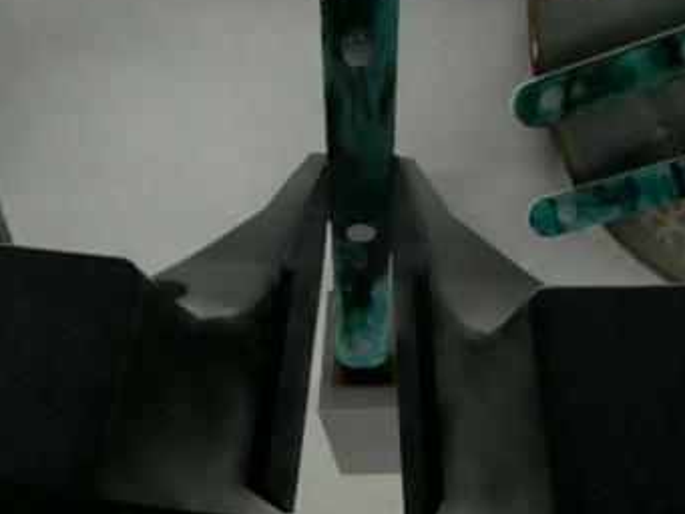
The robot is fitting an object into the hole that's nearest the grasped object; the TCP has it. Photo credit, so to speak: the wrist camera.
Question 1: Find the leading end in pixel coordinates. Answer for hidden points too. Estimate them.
(362, 356)
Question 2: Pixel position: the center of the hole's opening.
(365, 370)
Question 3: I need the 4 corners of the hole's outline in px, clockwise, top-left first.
(339, 357), (392, 355), (392, 384), (338, 386)
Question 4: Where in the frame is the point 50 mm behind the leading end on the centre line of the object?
(361, 245)
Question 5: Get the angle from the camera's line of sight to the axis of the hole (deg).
32.2 degrees
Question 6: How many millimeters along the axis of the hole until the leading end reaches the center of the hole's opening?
5.4 mm
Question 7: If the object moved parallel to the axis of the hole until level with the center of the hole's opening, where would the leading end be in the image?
(364, 367)
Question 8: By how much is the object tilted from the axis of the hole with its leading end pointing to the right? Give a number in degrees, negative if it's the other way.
-5.9
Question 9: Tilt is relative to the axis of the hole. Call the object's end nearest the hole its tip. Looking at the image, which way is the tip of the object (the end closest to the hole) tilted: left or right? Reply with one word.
left
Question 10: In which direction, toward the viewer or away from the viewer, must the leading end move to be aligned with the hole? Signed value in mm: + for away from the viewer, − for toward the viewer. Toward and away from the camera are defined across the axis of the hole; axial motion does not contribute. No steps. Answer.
-1.2
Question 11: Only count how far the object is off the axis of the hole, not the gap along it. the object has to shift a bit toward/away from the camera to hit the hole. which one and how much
toward, 1.2 mm
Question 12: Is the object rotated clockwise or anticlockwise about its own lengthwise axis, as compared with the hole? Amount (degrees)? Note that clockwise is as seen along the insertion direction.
anticlockwise, 1.3 degrees
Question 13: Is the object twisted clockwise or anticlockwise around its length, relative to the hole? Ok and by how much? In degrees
anticlockwise, 1.3 degrees
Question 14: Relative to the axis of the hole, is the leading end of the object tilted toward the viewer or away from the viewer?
away
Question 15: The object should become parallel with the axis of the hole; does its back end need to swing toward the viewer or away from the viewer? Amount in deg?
away, 4.9 degrees
